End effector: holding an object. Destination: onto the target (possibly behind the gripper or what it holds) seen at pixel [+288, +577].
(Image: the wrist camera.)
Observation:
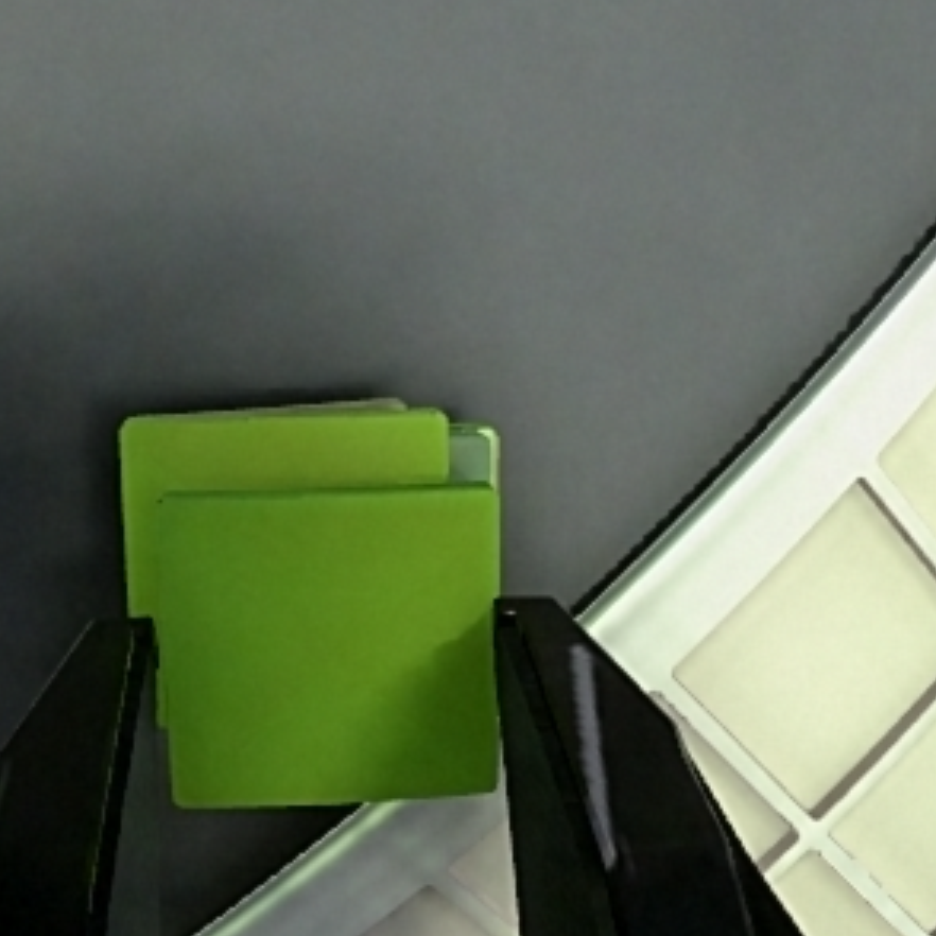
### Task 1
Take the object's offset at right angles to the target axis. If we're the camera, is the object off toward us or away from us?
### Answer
away from us
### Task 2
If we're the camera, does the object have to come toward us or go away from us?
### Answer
toward us
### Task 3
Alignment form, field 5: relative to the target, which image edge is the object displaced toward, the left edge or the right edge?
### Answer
Right edge
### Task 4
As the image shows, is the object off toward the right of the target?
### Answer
Yes
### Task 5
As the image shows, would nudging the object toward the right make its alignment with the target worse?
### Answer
Yes
